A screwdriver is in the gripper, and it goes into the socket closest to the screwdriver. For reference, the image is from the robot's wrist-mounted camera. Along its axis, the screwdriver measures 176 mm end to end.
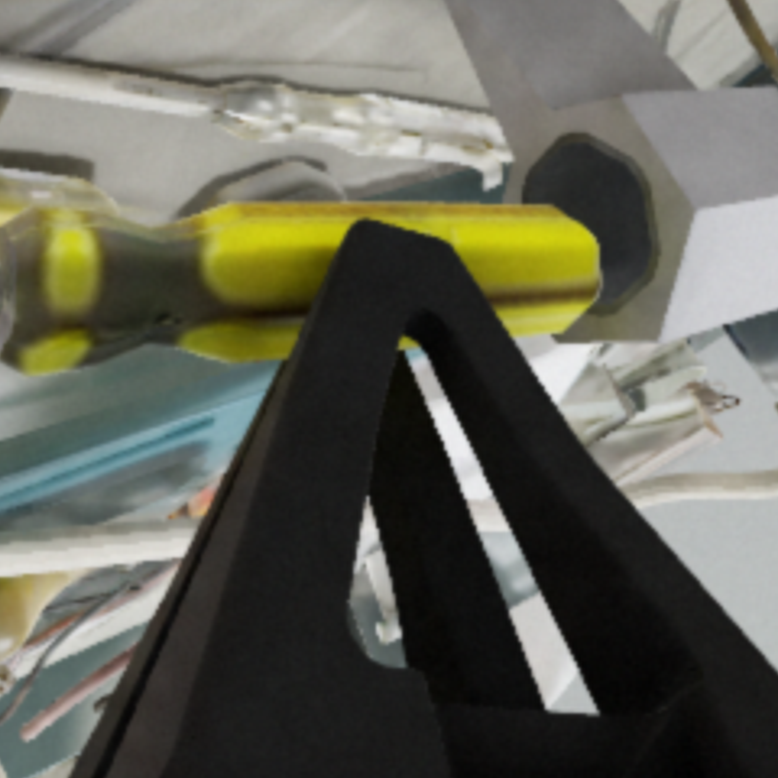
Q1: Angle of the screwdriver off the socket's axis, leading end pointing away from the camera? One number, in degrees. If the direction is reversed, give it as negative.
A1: -4
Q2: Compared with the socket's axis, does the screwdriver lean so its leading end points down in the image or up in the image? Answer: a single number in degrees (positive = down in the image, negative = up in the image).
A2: 8
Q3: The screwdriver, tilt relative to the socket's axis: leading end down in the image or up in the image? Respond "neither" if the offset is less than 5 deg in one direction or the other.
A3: Down
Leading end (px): (578,269)
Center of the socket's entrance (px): (586,222)
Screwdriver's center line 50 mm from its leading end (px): (298,274)
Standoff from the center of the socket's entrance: 0.0033 m
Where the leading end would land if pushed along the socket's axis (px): (592,266)
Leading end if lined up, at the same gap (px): (573,224)
